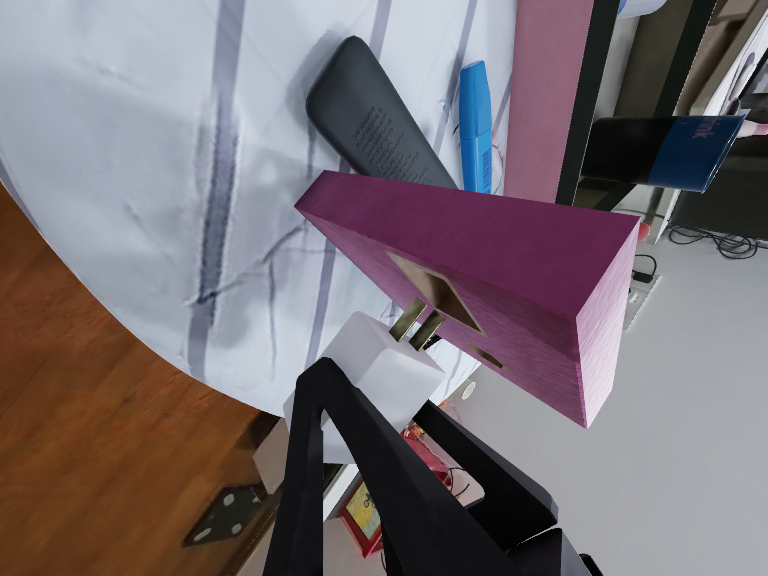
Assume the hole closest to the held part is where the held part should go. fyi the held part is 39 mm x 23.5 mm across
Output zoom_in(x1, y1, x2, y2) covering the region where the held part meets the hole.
zoom_in(180, 206, 550, 576)
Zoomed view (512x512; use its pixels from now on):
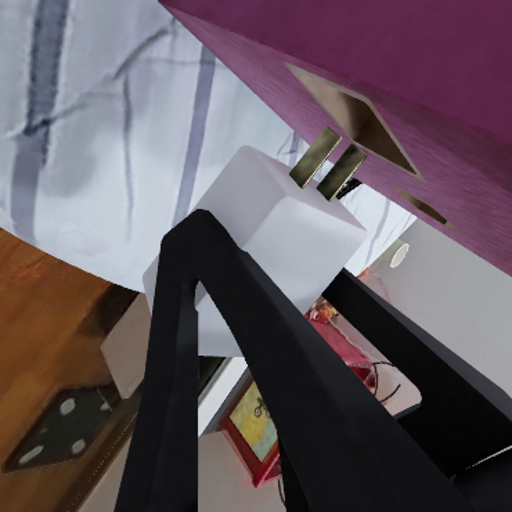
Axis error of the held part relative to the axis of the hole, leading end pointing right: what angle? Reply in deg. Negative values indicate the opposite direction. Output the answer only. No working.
2
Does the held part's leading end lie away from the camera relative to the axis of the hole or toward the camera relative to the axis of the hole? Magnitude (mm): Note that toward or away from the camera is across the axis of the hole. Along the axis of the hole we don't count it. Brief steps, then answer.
Leading end at (347, 140), hole at (358, 125)
Gap along the axis ≈ 4.5 mm
Pushed straight in, it lands at (357, 127)
Its miss has a component of 1.9 px away from the camera
Scale that way ≈ 0.78 px/mm
Offset = 1.9 / 0.78 = 2.4 mm
Answer: away, 2.4 mm
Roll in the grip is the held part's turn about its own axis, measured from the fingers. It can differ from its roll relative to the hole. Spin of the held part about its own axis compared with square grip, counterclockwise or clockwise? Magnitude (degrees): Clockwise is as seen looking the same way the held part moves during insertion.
counterclockwise, 14°
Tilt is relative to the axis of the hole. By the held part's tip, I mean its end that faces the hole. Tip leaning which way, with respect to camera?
Toward the camera.
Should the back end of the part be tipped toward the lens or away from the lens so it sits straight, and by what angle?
Toward the lens, 12°
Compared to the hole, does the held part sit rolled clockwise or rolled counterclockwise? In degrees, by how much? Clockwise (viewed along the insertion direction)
counterclockwise, 5°
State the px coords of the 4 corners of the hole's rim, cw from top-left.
(293, 70), (366, 102), (418, 176), (354, 141)
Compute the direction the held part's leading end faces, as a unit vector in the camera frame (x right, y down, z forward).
[0.61, -0.79, -0.09]
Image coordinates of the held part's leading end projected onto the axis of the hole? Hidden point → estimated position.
(349, 139)
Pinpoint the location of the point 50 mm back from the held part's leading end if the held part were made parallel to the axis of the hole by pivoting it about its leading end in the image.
(233, 298)
